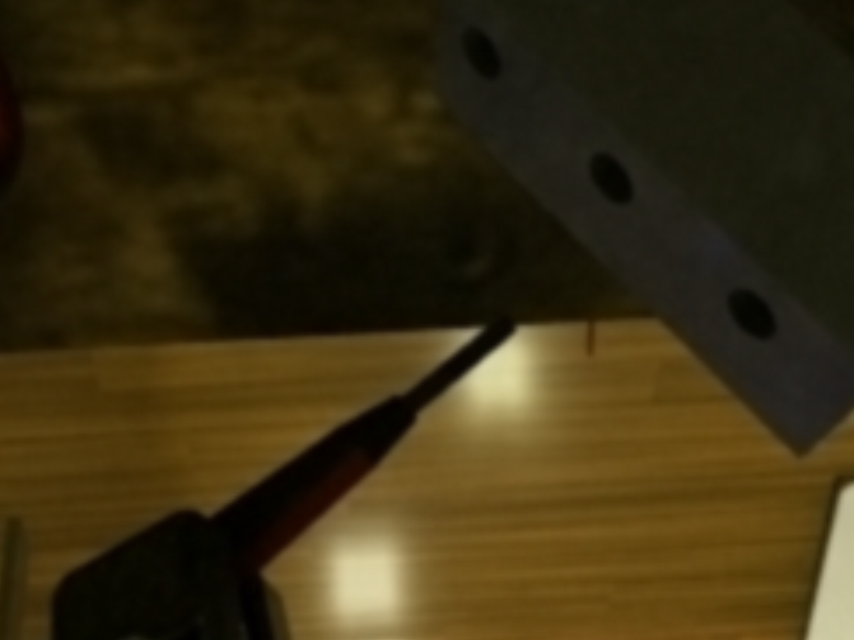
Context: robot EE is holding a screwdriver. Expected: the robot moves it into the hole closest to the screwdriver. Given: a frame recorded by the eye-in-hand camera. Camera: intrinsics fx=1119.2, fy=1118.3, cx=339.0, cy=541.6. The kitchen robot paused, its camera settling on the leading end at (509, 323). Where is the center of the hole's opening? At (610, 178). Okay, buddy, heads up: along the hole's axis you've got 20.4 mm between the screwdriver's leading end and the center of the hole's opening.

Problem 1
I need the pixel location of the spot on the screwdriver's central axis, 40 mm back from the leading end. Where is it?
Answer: (256, 532)
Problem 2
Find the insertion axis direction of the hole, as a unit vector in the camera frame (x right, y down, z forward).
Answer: [0.77, -0.62, 0.16]
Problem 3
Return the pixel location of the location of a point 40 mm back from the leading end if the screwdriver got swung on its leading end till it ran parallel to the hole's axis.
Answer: (252, 524)
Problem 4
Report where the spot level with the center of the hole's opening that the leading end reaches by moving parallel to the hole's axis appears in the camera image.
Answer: (631, 227)
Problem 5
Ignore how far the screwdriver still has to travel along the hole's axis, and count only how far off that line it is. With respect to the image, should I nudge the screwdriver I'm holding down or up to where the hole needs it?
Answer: up
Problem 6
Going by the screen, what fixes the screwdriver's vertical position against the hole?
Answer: Bring it higher
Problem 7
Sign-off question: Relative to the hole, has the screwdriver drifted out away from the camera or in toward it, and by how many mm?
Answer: Out away from the camera, 2.7 mm
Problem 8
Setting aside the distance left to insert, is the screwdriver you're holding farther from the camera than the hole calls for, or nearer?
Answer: Farther
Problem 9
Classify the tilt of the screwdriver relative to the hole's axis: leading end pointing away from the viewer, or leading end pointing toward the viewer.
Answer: Toward
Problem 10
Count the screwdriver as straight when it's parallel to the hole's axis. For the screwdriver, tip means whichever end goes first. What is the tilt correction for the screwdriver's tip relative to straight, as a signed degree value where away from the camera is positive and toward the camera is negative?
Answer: +7°
